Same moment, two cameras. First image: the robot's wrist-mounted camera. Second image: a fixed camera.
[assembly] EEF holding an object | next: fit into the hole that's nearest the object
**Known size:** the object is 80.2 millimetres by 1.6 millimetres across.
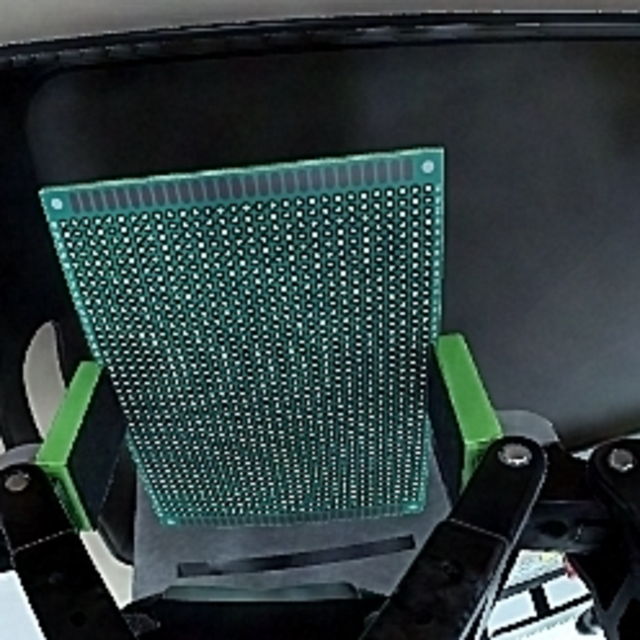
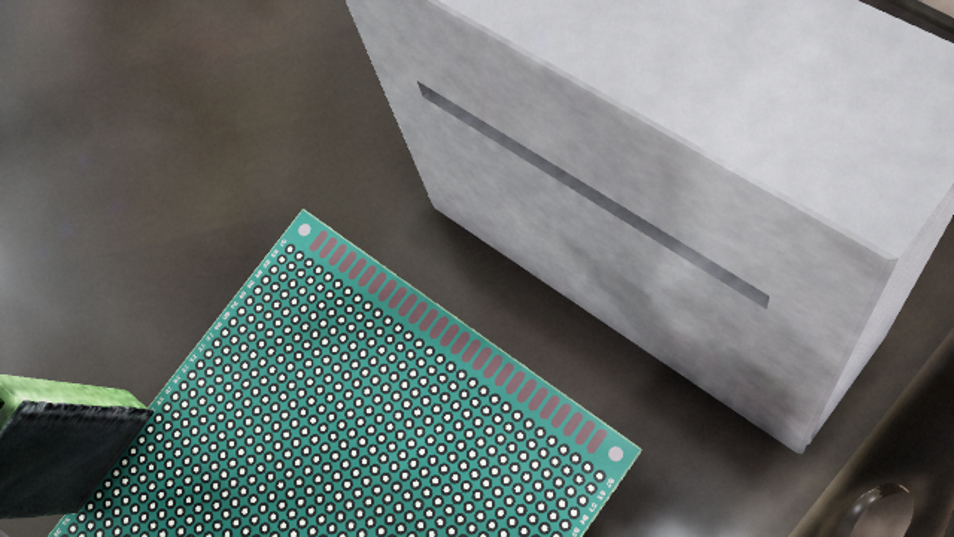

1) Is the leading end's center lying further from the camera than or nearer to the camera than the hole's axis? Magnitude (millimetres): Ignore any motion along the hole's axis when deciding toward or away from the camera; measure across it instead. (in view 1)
0 mm
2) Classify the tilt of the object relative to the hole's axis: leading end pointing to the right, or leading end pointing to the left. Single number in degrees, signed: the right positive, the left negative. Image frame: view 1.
1
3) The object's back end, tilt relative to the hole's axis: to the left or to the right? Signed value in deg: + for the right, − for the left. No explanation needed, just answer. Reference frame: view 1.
-1
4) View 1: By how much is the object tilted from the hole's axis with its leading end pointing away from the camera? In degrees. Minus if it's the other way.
-8
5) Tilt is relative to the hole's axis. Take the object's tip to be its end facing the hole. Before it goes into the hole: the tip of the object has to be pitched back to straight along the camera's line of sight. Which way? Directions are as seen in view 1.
Away from the lens
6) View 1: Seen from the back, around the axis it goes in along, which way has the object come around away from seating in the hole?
Clockwise
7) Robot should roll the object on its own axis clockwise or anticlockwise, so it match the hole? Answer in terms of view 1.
anticlockwise
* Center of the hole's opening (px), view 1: [296, 560]
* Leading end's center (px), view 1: [291, 522]
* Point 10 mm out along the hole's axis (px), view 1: [294, 550]
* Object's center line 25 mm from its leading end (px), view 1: [284, 476]
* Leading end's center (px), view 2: [461, 321]
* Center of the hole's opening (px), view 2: [578, 186]
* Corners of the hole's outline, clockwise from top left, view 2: [416, 80], [769, 296], [766, 309], [422, 96]
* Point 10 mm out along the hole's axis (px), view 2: [546, 223]
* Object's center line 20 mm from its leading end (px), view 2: [396, 409]
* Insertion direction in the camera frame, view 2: [0.63, -0.74, 0.24]
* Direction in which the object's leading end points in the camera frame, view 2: [0.59, -0.80, 0.12]
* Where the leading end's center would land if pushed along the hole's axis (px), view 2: [577, 185]
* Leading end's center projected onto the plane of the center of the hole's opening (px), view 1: [296, 560]
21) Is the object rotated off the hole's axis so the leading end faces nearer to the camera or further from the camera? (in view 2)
Nearer
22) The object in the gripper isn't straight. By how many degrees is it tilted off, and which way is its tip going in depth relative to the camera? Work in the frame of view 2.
7°, tip toward the camera
